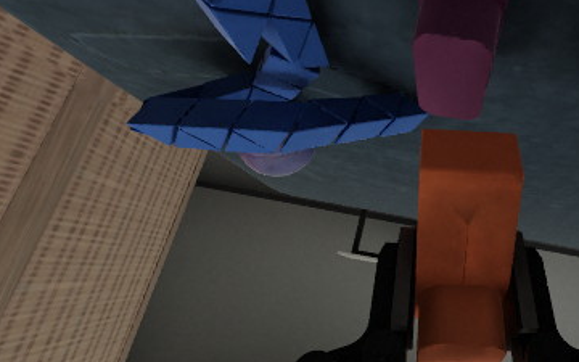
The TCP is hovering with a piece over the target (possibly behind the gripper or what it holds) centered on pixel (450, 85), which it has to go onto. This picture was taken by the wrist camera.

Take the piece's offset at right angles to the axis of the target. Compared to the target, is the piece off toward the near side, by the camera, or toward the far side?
Toward the far side, 6 mm.
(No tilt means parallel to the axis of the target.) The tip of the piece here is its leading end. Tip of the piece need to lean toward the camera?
Yes
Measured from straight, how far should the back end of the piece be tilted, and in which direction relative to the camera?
27°, away from the camera
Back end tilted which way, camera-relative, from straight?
Toward the camera.
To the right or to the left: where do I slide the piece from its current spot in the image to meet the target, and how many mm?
To the left, 11 mm
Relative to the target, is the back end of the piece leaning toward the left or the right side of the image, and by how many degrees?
Toward the right side, 8 degrees
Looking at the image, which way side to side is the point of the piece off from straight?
Left
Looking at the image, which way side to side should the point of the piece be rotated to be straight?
Right
